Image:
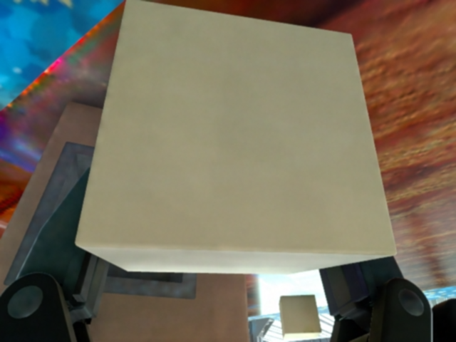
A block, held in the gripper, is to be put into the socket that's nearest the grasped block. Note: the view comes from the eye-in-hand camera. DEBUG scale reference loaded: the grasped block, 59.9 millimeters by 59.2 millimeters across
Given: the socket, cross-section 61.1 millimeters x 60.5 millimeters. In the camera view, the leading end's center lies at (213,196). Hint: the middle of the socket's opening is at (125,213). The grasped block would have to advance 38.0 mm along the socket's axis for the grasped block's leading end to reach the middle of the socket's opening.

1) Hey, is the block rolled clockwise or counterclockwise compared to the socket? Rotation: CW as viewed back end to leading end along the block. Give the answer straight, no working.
Counterclockwise

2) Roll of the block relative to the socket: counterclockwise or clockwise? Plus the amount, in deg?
Counterclockwise, 2°

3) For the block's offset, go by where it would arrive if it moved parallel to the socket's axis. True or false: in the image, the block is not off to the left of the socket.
True

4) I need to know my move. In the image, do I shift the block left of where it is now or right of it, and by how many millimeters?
Left of it, 33.4 mm
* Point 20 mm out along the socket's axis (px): (129,192)

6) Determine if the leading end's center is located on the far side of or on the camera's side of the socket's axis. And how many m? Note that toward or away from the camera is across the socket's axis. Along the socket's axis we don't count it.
0.0000 m
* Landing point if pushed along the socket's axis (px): (190,234)
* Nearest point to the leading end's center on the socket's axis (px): (133,167)
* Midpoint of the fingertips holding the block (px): (220,175)

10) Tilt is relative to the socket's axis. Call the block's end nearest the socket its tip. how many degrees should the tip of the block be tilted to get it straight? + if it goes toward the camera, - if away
+16°

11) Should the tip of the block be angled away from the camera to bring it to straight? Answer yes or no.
no
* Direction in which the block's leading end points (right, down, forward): [-0.17, 0.38, 0.91]

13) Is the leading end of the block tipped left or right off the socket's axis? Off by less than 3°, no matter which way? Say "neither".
Right

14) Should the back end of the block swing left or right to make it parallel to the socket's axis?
Right
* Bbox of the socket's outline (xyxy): [29, 153, 190, 283]
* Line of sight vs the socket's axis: 28°
